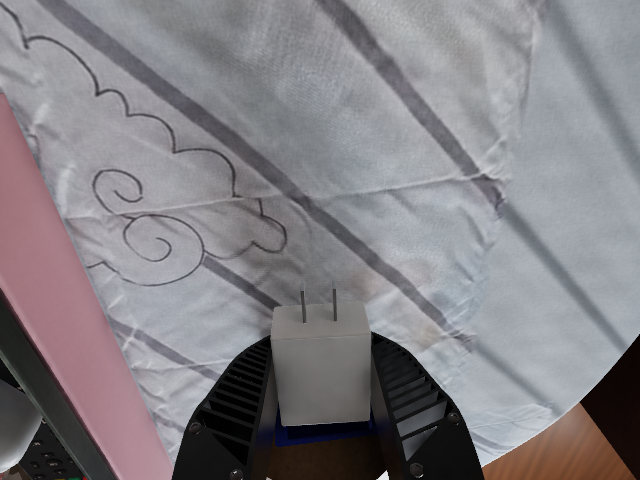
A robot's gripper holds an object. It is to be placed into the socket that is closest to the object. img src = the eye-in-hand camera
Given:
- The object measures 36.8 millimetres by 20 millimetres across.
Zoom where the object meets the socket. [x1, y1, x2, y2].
[160, 220, 420, 480]
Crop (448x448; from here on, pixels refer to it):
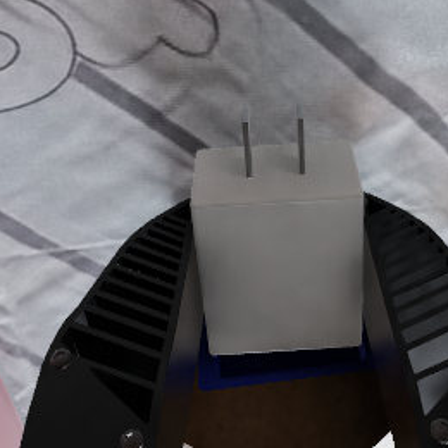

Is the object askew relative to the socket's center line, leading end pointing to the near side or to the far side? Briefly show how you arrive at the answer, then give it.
If it were straight, the object would be seen about 20° from end-on
It's seen about 41° from end-on
Its tail end leans 41 - 20 = 21° to the far side, so its leading end points to the near side
Answer: Near side
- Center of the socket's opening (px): (286, 326)
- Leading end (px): (284, 318)
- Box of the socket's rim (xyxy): [212, 278, 367, 379]
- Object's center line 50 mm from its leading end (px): (274, 158)
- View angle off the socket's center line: 20 degrees
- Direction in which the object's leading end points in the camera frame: [0.05, 0.90, 0.44]
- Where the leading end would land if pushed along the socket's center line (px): (284, 326)
